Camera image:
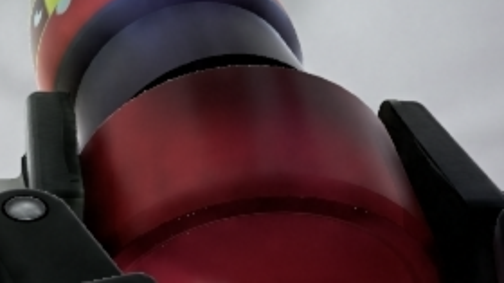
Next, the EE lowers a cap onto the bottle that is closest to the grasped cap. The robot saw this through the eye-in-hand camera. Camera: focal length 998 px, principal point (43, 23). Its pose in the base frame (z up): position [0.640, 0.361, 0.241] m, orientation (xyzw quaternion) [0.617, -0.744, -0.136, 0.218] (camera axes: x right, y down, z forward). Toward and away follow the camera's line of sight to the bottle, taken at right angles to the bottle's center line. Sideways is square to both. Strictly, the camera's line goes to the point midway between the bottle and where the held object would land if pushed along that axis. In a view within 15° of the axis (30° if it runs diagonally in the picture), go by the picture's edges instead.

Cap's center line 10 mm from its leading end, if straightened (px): (251, 236)

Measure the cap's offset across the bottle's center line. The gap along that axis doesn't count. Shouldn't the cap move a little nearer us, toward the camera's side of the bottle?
No

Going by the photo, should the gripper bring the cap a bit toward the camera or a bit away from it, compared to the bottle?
A bit away from the camera, 1 mm.

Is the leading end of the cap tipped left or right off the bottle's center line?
Right

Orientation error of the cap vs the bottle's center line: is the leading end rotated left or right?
Right
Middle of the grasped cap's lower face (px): (230, 194)
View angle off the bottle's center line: 41°
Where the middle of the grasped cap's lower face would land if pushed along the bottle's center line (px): (211, 158)

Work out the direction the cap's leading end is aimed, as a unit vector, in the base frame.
[0.04, -0.19, -0.98]
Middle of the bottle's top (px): (215, 161)
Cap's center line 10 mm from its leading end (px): (239, 240)

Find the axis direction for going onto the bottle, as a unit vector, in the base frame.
[0.00, 0.00, -1.00]
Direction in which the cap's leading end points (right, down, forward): [0.02, -0.54, 0.84]

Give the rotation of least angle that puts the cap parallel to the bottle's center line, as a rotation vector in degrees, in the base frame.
[11, 3, 0]
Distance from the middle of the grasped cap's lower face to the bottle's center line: 1 mm
